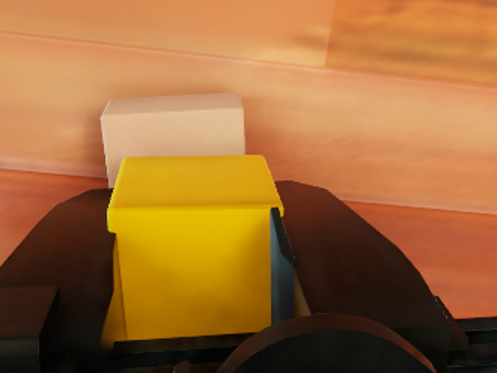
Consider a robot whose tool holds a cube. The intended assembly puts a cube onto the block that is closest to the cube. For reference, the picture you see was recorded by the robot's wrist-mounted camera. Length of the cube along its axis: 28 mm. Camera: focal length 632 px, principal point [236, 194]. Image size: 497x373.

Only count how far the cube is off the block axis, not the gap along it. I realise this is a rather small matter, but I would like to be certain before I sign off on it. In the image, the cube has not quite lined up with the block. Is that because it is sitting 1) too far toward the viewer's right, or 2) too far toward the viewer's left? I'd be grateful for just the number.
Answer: 1
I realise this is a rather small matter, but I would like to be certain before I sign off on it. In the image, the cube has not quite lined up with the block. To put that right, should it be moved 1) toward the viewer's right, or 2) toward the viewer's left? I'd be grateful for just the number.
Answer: 2
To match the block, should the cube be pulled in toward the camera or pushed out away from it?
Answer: Pulled in
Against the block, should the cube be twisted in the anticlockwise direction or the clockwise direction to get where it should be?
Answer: anticlockwise
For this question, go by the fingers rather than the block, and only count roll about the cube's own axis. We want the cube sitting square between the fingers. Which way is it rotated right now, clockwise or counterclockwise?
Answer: Right now it's rotated clockwise, by 2°.
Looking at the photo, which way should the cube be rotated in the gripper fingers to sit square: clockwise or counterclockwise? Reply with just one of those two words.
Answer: counterclockwise
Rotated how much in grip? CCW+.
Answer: -2°
